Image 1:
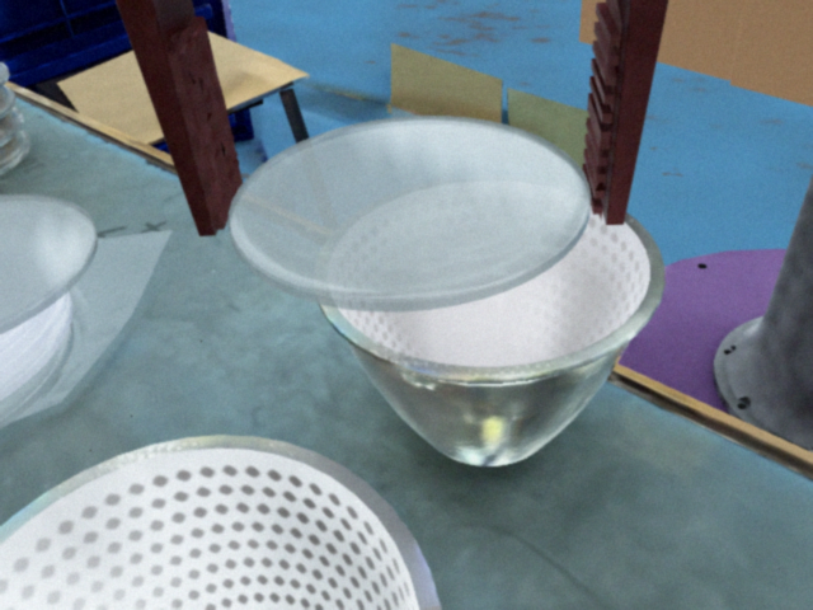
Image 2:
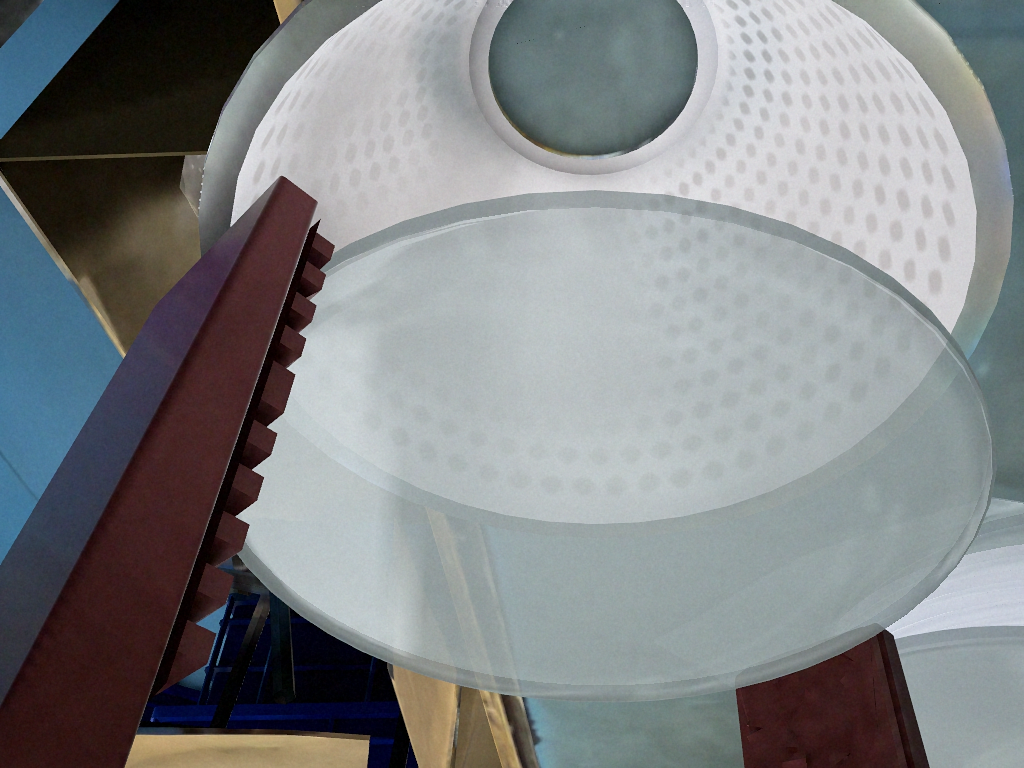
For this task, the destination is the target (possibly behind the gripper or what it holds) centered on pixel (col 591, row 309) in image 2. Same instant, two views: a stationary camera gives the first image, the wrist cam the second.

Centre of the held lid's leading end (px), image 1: (408, 201)
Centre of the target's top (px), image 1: (485, 258)
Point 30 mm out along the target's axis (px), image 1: (483, 134)
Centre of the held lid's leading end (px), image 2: (585, 506)
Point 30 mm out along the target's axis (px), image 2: (590, 566)
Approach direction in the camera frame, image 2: [0.06, -0.71, 0.70]
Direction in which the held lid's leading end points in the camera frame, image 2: [0.06, -0.71, 0.70]
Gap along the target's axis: 5 mm
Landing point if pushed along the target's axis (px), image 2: (585, 470)
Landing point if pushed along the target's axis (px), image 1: (409, 220)

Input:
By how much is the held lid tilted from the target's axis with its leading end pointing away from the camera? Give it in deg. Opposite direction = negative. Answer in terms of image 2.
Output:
-0.2

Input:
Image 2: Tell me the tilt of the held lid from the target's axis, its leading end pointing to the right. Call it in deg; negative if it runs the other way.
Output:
0.1

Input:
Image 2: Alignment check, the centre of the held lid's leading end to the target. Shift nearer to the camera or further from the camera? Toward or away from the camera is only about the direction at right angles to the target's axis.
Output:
Nearer

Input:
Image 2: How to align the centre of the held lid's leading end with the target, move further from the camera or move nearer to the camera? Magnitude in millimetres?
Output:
Nearer, 25 mm

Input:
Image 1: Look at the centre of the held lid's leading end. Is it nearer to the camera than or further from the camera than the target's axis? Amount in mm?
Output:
Further, 18 mm

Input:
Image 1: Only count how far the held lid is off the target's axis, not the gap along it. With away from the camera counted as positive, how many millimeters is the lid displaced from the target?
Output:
18 mm
